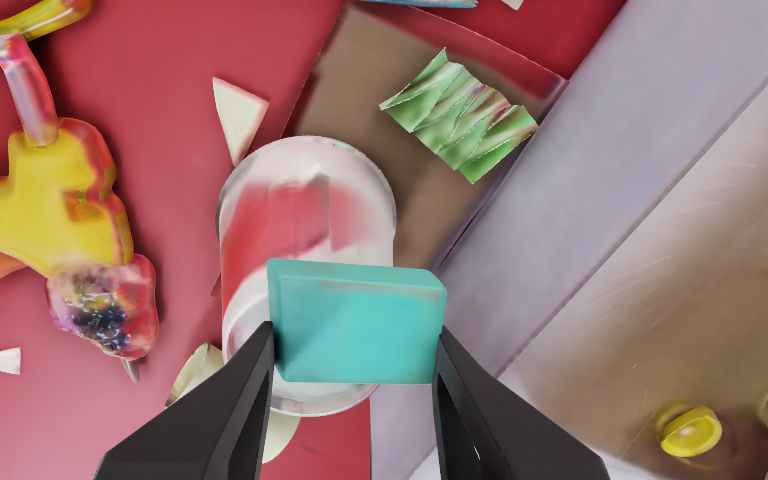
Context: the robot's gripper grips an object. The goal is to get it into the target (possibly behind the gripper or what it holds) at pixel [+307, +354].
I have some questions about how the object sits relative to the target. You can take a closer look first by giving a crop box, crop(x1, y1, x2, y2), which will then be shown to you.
crop(50, 0, 500, 450)
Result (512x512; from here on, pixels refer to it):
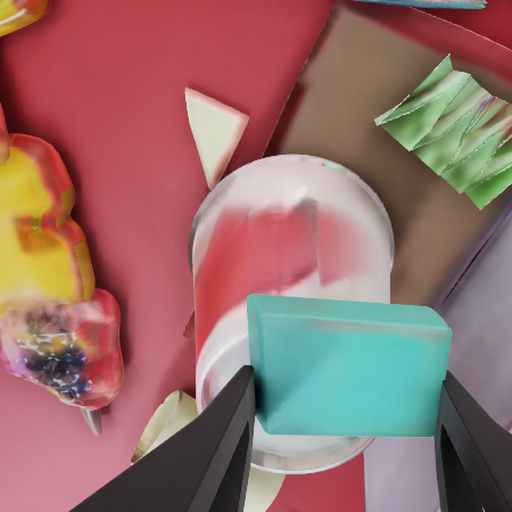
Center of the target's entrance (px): (292, 403)
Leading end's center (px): (340, 358)
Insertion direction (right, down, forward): [-0.04, -0.51, 0.86]
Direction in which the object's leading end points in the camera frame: [-0.05, -0.55, 0.83]
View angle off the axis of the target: 41°
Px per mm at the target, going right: 3.7
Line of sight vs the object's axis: 40°
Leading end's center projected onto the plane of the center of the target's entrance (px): (341, 349)
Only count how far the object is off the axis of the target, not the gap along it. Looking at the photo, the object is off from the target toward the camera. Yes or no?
Yes
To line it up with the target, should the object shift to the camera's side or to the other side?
the other side
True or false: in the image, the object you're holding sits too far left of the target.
False
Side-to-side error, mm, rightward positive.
12 mm
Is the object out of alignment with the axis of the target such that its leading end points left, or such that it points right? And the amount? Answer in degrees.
Left, 1°
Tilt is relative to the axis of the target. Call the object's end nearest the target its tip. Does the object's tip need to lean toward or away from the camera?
It needs to lean away from the camera.
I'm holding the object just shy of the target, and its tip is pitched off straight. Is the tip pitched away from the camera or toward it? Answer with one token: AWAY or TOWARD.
TOWARD
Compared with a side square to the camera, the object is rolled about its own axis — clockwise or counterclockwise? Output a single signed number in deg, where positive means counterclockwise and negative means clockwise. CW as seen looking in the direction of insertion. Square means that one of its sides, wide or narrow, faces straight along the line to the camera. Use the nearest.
-2
